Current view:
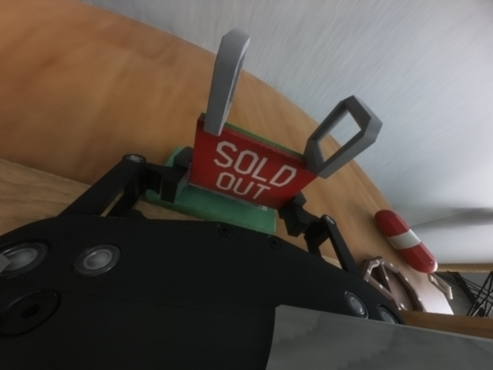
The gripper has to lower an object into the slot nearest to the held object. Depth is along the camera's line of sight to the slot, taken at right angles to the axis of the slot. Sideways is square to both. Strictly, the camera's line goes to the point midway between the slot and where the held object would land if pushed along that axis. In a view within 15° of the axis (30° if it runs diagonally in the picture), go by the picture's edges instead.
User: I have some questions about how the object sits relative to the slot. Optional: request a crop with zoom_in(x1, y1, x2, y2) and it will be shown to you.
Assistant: zoom_in(130, 20, 370, 260)
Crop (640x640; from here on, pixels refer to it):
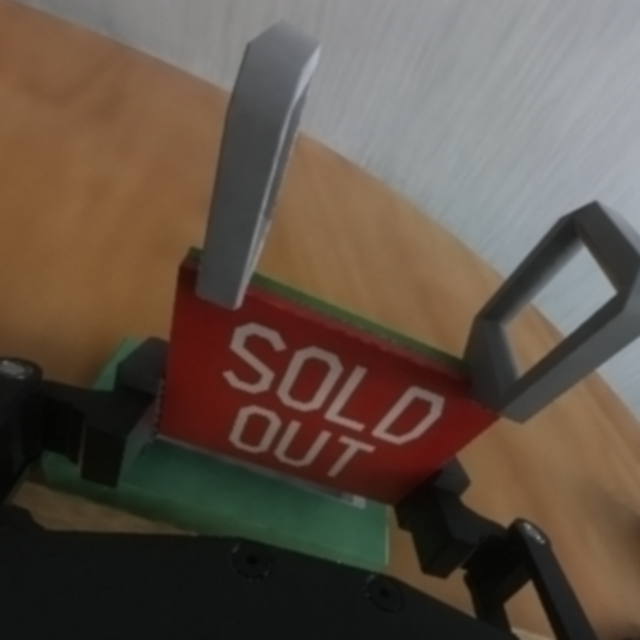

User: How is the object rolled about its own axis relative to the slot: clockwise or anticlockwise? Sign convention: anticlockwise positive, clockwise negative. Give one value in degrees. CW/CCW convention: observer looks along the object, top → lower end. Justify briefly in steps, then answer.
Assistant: Across its lower end, its midline runs from x=162, y=424 to x=391, y=496
Matched to the slot, that would run from x=162, y=423 to x=391, y=498
So it's rolled about 1° anticlockwise
=> 1

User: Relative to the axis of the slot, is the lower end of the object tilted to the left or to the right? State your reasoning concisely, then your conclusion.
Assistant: Lower end at x=284, y=463
50 mm back along its center line: x=393, y=287
If it were straight, that would be at x=404, y=294
The difference has a component of 13.1 px to the left
At about 6.99 px/mm, that's 13.1 / 6.99 = 1.9 mm
Its top leans asin(1.9 / 50) = 2° that way, so its lower end points to the right
=> right

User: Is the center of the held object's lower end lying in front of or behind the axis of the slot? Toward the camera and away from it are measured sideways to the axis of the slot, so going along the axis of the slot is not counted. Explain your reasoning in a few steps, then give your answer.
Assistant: Lower end at x=284, y=463, slot at x=252, y=458
Gap along the axis ≈ 8.3 mm
Pushed straight in, it lands at x=273, y=478
Its miss has a component of 6.4 px toward the viewer
Scale that way ≈ 3.28 px/mm
Offset = 6.4 / 3.28 = 2.0 mm
=> in front

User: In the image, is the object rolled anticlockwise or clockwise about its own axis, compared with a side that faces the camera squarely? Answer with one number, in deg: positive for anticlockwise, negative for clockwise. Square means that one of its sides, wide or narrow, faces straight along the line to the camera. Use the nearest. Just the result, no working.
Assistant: 17

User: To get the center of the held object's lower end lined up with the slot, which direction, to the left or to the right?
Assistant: left

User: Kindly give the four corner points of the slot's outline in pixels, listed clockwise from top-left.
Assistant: x=141, y=407, x=354, y=482, x=353, y=504, x=130, y=428

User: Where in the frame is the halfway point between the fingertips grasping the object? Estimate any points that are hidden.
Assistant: x=297, y=429

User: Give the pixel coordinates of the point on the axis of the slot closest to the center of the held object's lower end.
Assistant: x=262, y=441
